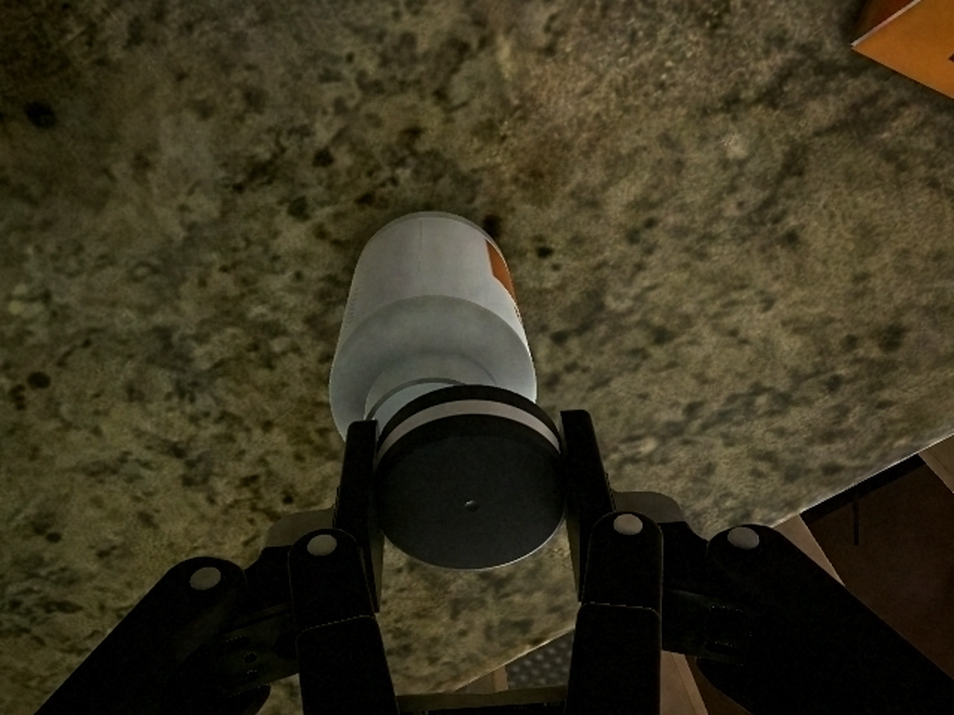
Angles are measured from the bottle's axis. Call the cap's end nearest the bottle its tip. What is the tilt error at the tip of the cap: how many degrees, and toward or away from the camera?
11° toward the camera
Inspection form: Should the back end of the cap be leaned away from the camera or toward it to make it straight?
The back end should be leaned 11° toward the camera.
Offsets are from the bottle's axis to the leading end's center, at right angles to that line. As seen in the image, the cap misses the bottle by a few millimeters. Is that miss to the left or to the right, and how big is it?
To the right, 7.4 mm
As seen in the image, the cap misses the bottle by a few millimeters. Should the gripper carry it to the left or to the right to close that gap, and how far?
To the left, 7.4 mm
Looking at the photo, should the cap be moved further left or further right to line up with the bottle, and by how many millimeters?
Further left, 7.4 mm
